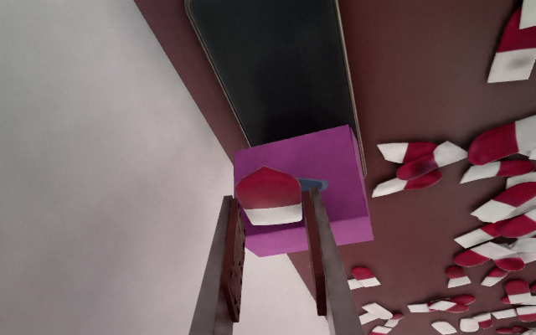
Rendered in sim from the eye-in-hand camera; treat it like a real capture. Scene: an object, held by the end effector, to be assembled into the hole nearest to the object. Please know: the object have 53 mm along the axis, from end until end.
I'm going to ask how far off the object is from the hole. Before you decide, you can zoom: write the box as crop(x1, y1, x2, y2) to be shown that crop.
crop(170, 110, 380, 320)
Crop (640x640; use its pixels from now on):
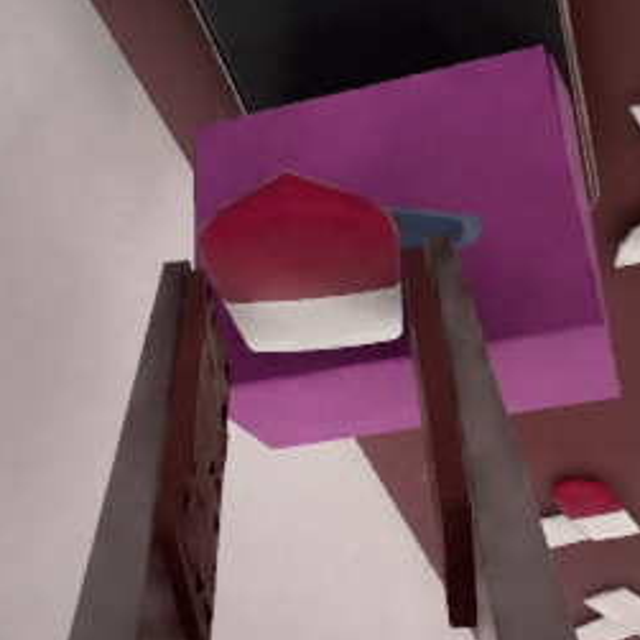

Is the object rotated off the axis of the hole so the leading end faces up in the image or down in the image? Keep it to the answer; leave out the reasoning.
Up

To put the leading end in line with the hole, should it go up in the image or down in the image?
Up

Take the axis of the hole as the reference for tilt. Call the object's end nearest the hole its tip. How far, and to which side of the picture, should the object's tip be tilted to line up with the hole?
12° to the right

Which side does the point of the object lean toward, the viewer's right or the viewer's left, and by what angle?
The viewer's left, 12°
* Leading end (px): (324, 334)
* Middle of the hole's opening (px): (377, 236)
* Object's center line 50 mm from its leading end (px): (287, 201)
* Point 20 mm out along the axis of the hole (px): (344, 181)
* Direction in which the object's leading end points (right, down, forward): [0.11, 0.44, 0.89]
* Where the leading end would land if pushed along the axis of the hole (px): (335, 345)
